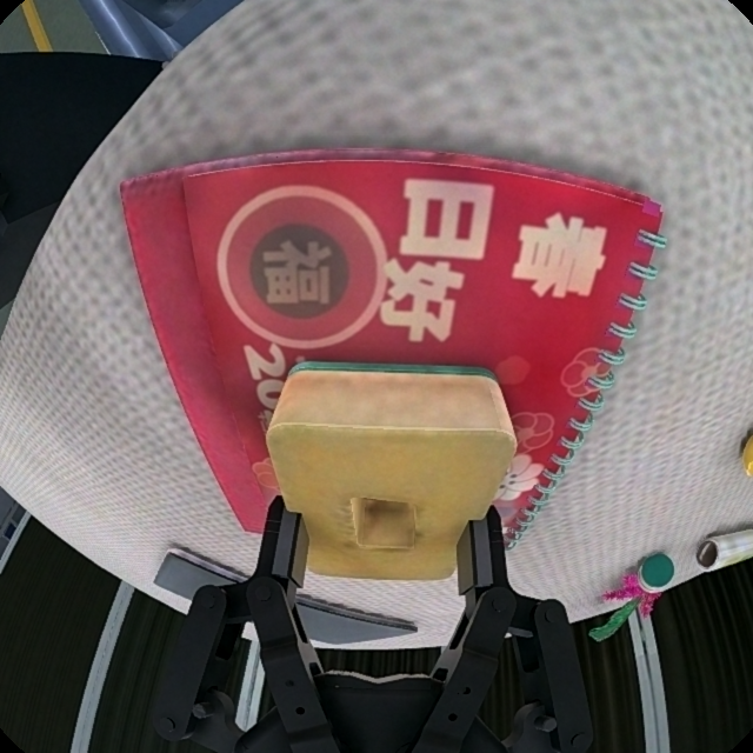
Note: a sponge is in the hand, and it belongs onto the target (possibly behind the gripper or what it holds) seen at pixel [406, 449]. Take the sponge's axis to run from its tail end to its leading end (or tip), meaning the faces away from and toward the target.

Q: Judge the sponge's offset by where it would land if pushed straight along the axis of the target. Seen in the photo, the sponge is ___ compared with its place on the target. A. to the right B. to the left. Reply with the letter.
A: B
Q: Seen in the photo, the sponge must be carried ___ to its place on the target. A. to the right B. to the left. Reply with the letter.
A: A
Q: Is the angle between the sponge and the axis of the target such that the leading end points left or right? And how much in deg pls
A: 1° left
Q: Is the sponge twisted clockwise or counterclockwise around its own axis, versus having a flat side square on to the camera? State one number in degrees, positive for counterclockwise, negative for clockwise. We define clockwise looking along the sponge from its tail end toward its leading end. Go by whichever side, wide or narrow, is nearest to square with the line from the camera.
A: -1
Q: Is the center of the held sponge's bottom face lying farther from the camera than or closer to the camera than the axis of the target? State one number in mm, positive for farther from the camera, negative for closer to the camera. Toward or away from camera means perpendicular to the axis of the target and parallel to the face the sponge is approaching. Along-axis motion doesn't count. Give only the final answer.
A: +11.1
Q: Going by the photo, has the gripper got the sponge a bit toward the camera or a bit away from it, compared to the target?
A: A bit away from the camera, 11.1 mm.
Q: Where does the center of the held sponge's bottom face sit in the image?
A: x=385, y=471
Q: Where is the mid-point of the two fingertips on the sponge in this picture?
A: x=385, y=502
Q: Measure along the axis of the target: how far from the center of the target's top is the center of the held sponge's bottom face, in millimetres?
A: 3.4 mm
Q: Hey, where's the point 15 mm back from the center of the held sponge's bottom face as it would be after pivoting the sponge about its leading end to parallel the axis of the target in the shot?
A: x=383, y=502
